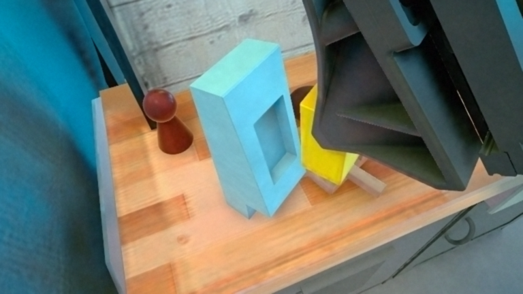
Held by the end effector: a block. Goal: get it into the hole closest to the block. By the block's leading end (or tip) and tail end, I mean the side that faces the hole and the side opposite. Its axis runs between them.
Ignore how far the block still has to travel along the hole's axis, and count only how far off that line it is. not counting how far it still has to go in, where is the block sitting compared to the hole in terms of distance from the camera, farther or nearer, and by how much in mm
nearer, 16.7 mm

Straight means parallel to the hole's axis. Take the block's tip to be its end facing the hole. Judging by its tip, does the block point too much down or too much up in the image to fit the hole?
up

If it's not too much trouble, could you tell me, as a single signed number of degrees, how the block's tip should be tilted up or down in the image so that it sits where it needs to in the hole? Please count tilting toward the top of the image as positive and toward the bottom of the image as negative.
-5°

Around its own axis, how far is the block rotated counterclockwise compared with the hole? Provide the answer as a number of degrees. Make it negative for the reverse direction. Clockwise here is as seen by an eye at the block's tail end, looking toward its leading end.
3

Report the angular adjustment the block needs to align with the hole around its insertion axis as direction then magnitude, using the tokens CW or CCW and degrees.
CW 3

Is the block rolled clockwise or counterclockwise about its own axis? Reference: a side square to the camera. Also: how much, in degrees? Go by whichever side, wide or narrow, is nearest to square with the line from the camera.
Clockwise, 36°

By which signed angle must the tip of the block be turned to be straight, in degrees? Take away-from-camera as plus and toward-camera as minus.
+9°

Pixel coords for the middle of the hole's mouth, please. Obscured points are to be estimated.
[278, 142]

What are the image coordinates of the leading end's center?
[312, 122]

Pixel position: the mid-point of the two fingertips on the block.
[330, 121]

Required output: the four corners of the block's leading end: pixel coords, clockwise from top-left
[327, 69], [322, 136], [300, 166], [298, 103]

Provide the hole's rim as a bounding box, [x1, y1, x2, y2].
[253, 93, 297, 185]

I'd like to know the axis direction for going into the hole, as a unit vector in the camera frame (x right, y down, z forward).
[-0.77, -0.32, 0.56]

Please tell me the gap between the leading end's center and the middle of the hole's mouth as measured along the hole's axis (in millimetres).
28.0 mm

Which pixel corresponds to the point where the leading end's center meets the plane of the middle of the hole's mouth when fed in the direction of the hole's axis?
[275, 110]

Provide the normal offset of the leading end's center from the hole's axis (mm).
25.9 mm
